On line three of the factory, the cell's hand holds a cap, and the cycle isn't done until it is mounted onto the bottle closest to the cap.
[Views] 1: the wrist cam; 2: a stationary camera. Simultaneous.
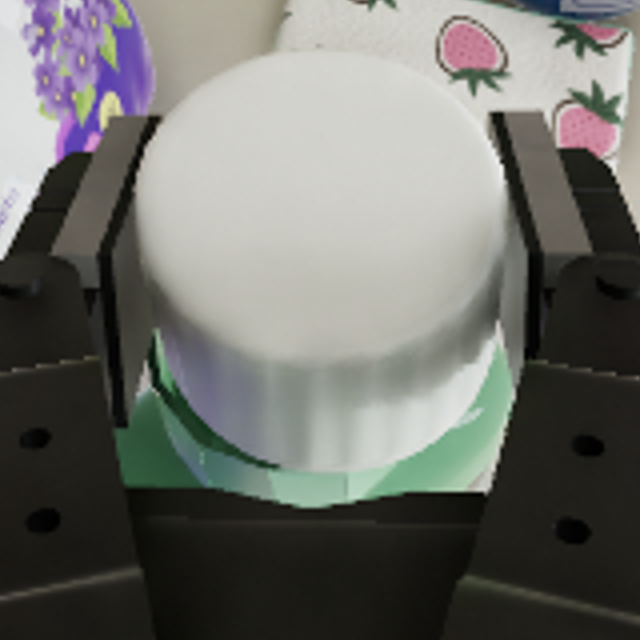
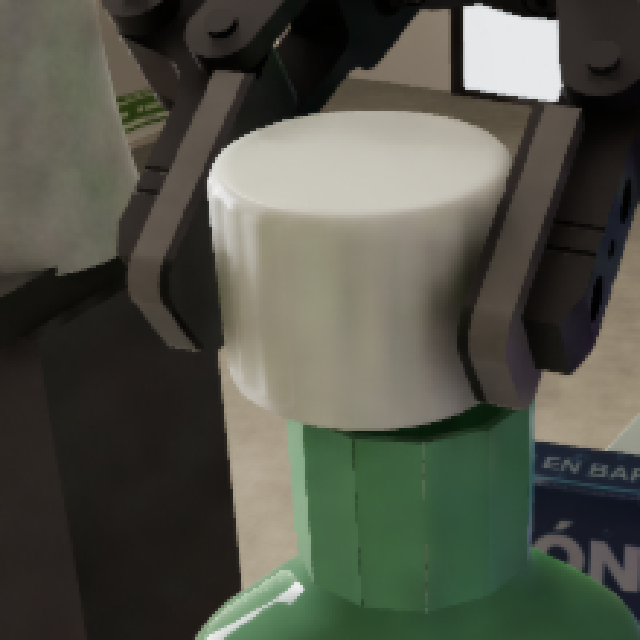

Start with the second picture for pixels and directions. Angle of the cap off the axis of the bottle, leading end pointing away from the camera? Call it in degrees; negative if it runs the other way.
4

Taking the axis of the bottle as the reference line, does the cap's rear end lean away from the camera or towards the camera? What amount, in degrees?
4° towards

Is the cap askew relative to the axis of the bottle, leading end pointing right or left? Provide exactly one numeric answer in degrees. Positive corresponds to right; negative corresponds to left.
0
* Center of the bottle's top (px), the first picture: (280, 323)
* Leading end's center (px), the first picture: (326, 314)
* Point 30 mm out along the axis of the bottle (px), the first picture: (272, 230)
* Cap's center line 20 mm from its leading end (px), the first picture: (322, 243)
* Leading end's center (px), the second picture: (372, 355)
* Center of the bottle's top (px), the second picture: (411, 379)
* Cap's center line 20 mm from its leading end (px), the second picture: (365, 234)
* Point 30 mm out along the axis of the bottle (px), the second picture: (405, 189)
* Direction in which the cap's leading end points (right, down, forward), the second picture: [0.03, 0.87, 0.49]
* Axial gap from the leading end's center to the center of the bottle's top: 3.2 mm
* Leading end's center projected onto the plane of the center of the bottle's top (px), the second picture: (373, 374)
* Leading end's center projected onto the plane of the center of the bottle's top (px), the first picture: (326, 323)

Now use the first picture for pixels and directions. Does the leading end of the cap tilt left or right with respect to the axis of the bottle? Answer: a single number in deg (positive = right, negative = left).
1

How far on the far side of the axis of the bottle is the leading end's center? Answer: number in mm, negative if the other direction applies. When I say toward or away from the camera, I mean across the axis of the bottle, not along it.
-0.2
